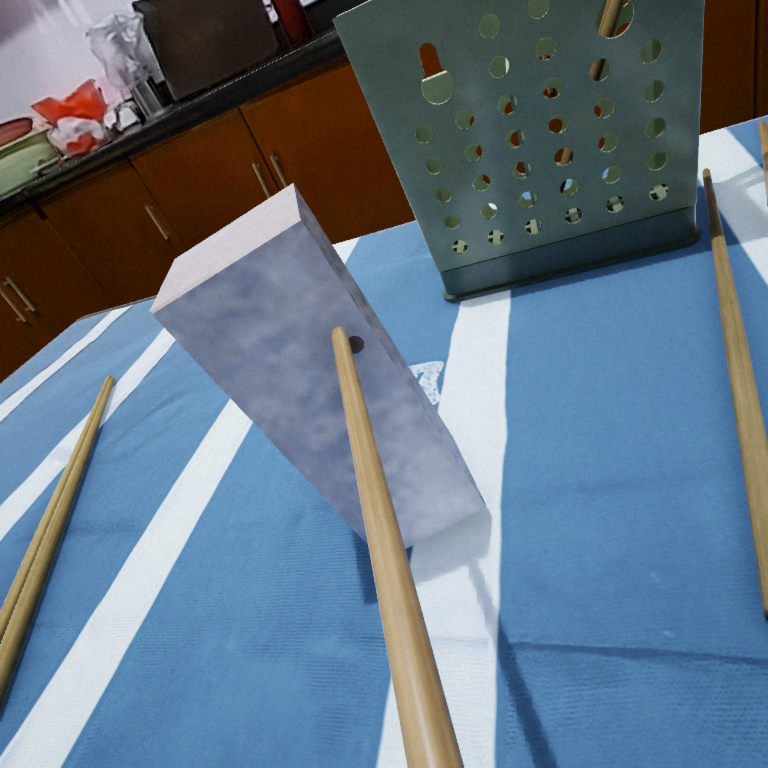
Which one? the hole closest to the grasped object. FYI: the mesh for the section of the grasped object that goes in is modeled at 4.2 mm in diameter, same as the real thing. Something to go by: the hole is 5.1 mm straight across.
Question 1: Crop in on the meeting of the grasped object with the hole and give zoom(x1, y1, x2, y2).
zoom(240, 280, 400, 440)
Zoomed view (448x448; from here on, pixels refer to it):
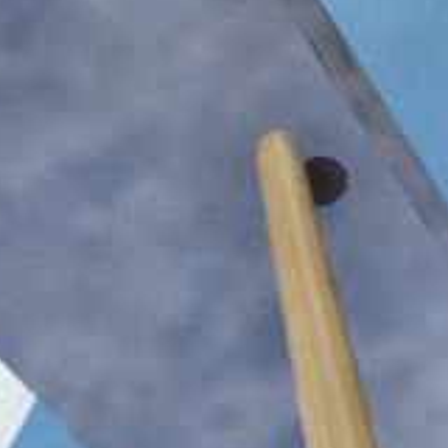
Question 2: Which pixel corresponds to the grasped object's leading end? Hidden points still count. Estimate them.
x=275, y=143
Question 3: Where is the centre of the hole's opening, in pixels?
x=320, y=182
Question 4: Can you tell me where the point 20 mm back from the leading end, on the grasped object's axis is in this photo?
x=304, y=274
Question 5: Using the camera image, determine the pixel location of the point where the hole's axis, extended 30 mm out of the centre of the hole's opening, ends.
x=376, y=372
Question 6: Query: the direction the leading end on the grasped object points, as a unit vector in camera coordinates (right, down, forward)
[-0.18, -0.57, 0.80]
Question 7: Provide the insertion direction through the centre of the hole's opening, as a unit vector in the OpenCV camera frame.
[-0.18, -0.52, 0.83]
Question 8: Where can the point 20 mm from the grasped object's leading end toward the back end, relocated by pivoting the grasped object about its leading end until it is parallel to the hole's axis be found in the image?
x=305, y=261
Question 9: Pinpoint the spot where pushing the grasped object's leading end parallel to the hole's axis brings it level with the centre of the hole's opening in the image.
x=271, y=129
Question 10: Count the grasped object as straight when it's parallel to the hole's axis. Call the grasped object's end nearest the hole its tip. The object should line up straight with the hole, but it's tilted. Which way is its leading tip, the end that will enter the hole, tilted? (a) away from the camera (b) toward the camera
b
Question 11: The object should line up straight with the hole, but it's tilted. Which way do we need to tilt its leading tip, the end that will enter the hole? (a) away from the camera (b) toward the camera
a
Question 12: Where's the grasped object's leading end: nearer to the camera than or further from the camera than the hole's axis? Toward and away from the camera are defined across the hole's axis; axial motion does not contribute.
Nearer
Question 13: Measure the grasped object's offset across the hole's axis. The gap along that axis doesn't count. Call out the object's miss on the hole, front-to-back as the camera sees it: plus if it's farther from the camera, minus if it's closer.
-6.3 mm
